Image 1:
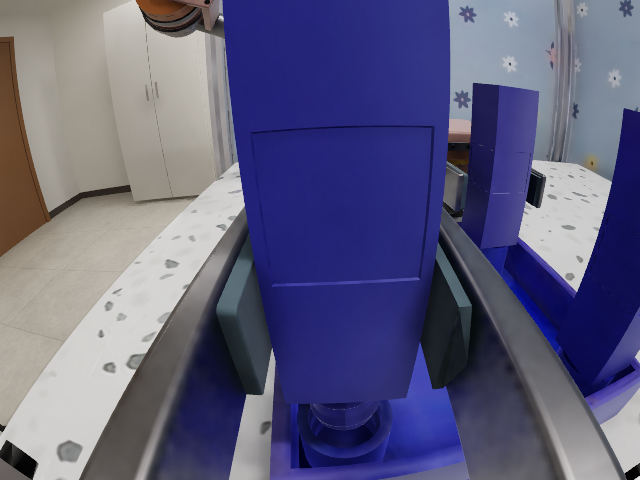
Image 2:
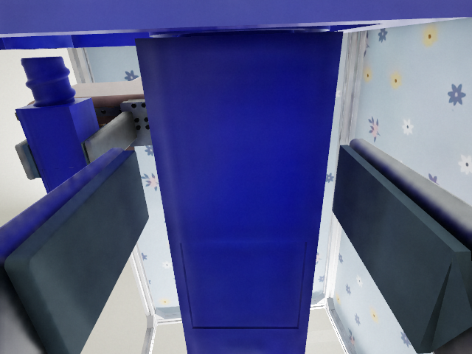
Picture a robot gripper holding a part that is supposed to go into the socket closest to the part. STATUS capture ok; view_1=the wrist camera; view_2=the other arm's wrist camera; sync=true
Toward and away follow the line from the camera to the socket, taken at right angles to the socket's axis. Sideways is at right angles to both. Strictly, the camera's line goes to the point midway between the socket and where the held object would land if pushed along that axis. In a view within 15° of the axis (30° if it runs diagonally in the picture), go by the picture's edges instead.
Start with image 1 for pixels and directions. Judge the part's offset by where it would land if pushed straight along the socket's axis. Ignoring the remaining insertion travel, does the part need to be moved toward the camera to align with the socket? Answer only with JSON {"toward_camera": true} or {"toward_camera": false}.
{"toward_camera": true}
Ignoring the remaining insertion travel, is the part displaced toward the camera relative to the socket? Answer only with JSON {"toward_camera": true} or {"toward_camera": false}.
{"toward_camera": false}
